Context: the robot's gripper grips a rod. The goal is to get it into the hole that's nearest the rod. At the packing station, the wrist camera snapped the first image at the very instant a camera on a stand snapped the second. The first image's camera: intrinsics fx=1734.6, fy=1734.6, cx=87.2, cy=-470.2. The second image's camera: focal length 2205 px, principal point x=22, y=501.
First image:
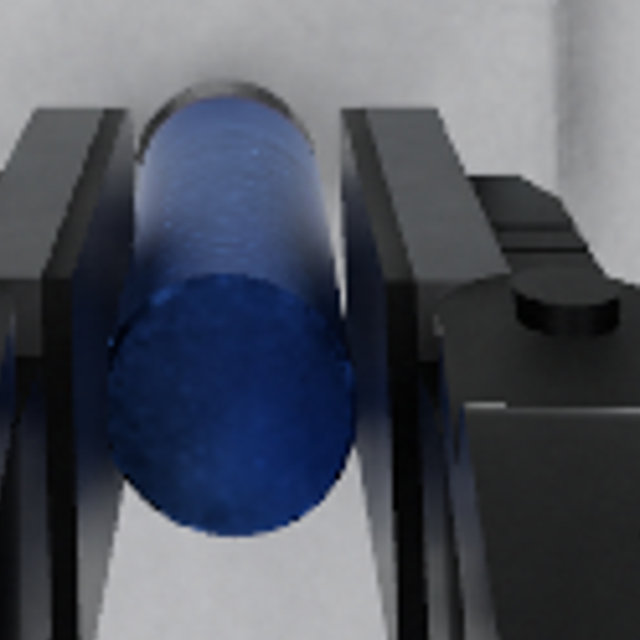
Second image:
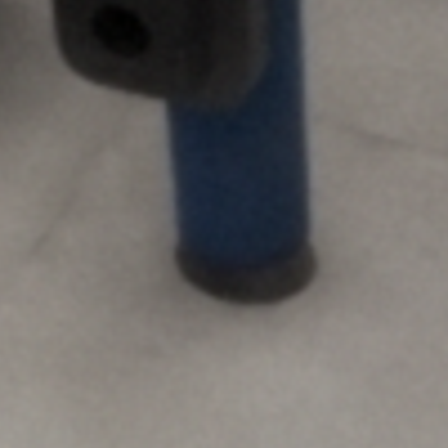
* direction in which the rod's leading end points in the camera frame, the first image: [0.09, 0.10, 0.99]
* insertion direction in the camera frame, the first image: [-0.04, 0.01, 1.00]
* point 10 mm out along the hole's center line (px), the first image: x=238, y=216
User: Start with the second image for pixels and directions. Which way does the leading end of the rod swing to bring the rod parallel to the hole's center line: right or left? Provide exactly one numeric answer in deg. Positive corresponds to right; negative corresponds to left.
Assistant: -7.2
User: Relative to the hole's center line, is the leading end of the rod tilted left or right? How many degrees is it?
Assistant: right, 7.2°
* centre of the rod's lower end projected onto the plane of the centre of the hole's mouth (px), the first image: x=225, y=167
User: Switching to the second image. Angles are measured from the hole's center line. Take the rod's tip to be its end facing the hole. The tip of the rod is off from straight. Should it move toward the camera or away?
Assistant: toward
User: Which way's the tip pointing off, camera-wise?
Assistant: Away from the camera.
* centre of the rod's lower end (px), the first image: x=230, y=182
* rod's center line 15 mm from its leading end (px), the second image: x=237, y=135
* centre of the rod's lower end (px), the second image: x=244, y=230
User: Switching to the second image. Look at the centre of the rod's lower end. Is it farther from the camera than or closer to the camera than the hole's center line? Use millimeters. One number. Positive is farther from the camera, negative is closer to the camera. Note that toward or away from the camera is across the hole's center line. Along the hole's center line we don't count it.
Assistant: 0.3
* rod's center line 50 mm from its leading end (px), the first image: x=225, y=401
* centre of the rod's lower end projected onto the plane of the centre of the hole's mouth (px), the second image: x=241, y=255
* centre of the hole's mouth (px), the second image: x=246, y=257
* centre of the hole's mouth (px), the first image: x=224, y=175
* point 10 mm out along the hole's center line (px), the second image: x=253, y=191
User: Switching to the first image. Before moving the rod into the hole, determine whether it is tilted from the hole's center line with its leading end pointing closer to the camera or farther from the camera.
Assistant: farther
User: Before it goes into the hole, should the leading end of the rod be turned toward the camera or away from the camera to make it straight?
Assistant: toward
